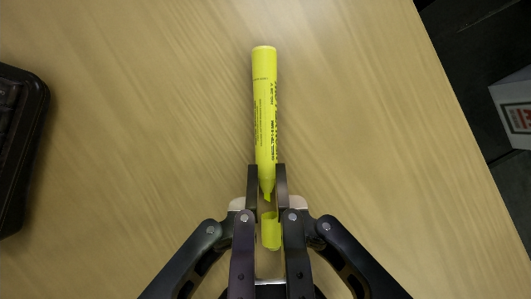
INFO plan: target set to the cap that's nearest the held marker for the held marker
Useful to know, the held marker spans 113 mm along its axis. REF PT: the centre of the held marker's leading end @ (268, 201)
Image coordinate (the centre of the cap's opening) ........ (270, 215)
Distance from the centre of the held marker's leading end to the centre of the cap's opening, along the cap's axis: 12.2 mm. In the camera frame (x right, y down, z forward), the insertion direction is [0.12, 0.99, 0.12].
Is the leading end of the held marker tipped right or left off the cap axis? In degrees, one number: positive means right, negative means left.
-6
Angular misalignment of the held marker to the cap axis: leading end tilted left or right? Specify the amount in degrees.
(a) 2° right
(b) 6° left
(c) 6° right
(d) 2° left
b
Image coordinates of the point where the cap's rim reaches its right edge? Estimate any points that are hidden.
(278, 214)
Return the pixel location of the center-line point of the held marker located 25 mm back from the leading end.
(267, 170)
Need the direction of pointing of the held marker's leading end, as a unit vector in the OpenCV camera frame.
[0.02, 0.99, 0.12]
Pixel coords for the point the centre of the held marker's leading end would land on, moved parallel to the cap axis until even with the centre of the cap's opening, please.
(270, 216)
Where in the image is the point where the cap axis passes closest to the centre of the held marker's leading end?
(268, 200)
